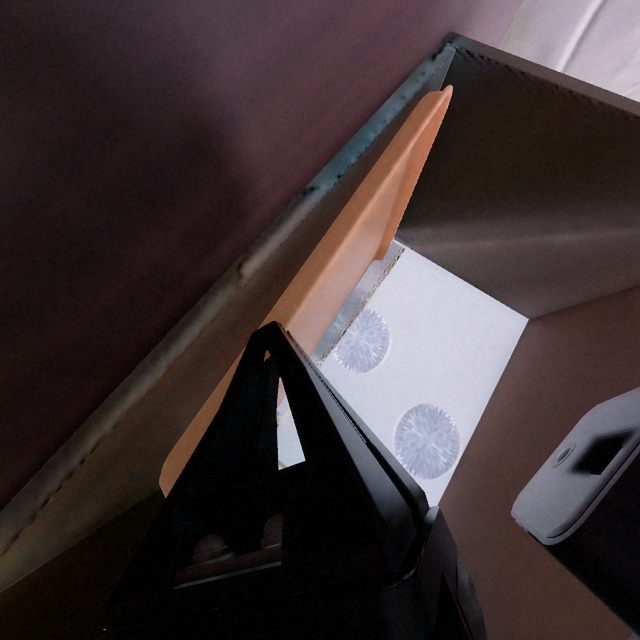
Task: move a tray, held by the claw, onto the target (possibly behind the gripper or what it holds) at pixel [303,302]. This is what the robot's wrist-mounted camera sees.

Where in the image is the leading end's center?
(325, 303)
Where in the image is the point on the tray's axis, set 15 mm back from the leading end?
(339, 310)
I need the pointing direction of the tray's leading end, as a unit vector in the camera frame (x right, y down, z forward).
[-0.84, -0.50, 0.19]
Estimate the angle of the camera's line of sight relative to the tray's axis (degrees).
78.0°
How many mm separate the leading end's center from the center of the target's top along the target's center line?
14.8 mm
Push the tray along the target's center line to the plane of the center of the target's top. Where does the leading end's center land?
(313, 294)
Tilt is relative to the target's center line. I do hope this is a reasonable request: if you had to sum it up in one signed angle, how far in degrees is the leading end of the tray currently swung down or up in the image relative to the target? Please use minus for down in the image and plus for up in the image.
-4.2°
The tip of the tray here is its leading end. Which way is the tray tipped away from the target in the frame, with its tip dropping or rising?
dropping
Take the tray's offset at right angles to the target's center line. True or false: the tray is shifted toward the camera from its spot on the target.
False
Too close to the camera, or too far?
Too far.
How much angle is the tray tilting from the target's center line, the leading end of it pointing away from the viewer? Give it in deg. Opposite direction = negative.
1.2
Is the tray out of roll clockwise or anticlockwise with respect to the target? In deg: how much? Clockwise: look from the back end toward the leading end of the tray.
anticlockwise, 1.9°
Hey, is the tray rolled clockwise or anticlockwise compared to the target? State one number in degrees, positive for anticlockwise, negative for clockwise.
1.9
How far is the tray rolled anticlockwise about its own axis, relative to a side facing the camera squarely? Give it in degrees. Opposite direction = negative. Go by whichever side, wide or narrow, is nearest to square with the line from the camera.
-16.1
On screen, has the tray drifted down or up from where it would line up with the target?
Up
